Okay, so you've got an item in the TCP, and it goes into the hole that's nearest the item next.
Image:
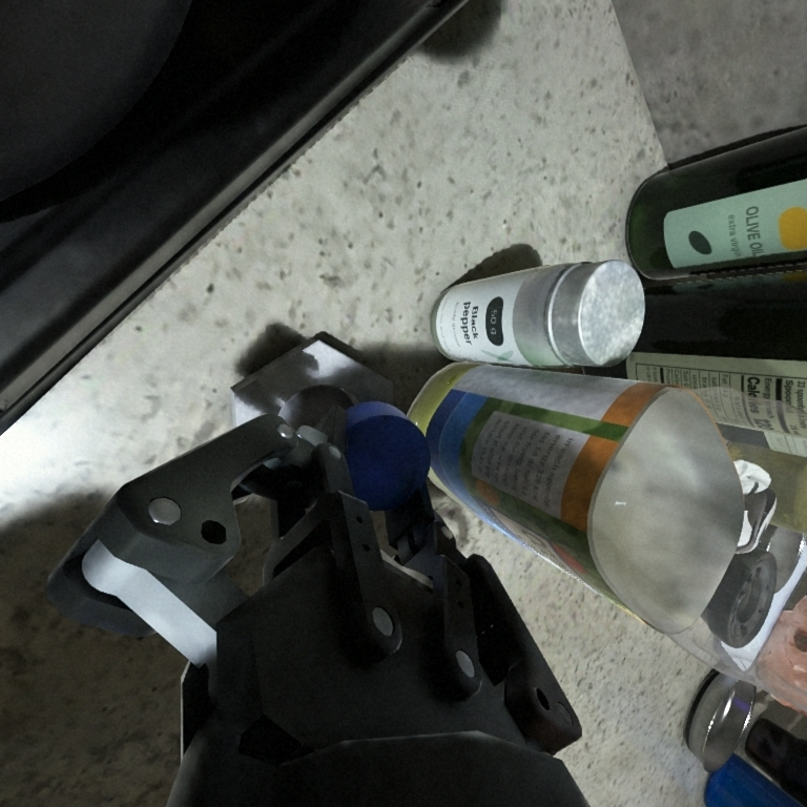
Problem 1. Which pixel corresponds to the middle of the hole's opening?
(322, 432)
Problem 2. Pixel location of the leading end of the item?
(370, 444)
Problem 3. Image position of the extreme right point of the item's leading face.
(413, 441)
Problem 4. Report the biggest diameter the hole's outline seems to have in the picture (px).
97
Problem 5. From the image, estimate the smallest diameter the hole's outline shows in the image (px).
89
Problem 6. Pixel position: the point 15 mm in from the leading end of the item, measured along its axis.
(377, 456)
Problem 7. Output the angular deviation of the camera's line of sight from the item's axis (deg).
22.5
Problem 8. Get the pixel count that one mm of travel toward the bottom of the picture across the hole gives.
2.0
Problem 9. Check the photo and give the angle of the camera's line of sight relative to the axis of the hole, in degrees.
21.6
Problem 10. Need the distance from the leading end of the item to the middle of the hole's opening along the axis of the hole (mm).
18.5
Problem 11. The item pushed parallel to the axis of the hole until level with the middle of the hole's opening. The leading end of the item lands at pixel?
(356, 435)
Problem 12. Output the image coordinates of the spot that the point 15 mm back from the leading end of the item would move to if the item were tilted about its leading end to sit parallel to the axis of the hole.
(384, 453)
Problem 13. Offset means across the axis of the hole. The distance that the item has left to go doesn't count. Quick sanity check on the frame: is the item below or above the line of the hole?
Below
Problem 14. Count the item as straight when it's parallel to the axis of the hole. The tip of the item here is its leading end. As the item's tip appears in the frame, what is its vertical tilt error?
Tip tilted up
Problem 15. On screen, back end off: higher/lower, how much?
Lower, 3.4°
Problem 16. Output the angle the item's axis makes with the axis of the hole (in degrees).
13.0
